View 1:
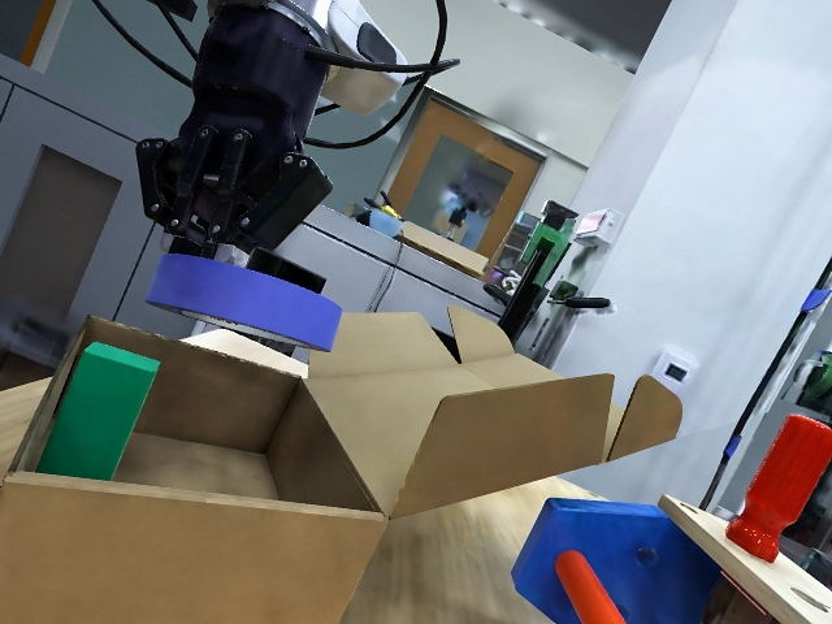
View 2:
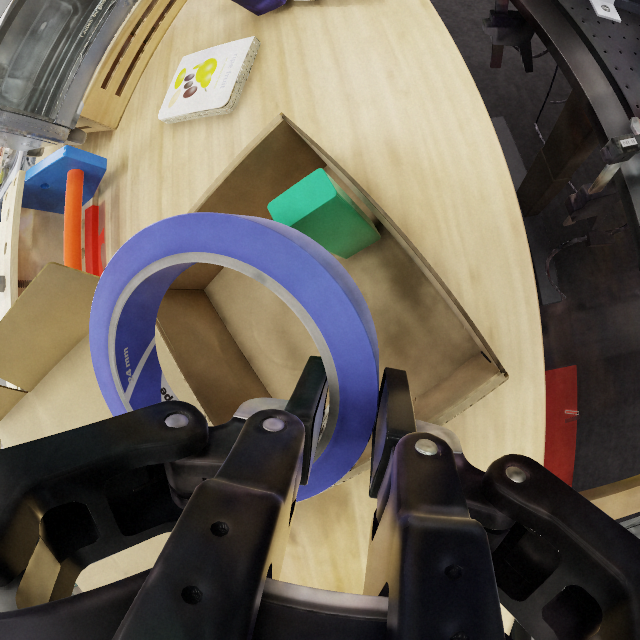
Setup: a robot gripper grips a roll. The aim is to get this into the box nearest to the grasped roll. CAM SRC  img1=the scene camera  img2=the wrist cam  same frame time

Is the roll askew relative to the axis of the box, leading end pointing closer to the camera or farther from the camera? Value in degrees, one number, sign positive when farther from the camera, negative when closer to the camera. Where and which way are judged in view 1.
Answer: -17

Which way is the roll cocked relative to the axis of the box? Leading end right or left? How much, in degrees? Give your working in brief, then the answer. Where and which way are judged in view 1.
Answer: Leading end at (243, 329)
20 mm back along its center line: (253, 295)
If it were straight, that would be at (257, 297)
The difference has a component of 3.5 px left
At about 1.84 px/mm, that's 3.5 / 1.84 = 1.9 mm
Its back end leans asin(1.9 / 20) = 5° that way, so its leading end points right
Final answer: Right, 5 degrees

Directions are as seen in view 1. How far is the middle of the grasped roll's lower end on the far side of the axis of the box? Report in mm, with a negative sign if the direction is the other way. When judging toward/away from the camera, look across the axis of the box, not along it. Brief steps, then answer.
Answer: View 1: leading end at (243, 329), box at (216, 404)
View 2: leading end at (237, 357), box at (271, 318)
Let g be the gap along the axis, d the offset away from view 1's camera, and s the offset to the right in view 1
s ≈ -2.7 mm
In view 1 it looks 43.4 mm out along the axis: 0.92 g + 0.39 d = 43.4
In view 2 it looks 13.3 mm across the axis (down is positive): 0.94 d + 0.33 s = 13.3
Solving: g = 40.8 mm, d = 15.1 mm
Final answer: 15.1

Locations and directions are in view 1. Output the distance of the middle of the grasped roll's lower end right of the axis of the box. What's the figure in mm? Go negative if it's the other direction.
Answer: -2.7

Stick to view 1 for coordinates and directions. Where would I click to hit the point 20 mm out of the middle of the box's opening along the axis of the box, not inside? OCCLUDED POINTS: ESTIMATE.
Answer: (230, 371)

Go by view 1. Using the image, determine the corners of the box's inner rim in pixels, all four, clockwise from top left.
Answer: (86, 319), (300, 377), (383, 512), (11, 469)

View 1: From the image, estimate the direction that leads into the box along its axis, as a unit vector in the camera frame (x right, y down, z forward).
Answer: [-0.42, 0.91, 0.08]

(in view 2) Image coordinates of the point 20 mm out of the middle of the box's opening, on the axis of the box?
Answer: (248, 320)

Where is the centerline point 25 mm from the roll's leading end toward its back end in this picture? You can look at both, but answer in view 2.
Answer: (206, 388)

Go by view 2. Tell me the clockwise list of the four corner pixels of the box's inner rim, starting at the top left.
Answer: (284, 116), (503, 369), (270, 507), (137, 288)

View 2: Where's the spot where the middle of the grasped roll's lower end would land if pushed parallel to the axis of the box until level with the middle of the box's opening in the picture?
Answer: (287, 345)

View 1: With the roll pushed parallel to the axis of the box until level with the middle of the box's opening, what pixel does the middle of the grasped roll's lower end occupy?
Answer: (215, 392)

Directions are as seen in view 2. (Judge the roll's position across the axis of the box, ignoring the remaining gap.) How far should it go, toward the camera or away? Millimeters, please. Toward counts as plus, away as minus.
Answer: -6.4 mm

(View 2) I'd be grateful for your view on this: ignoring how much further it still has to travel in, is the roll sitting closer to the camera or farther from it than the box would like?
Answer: closer
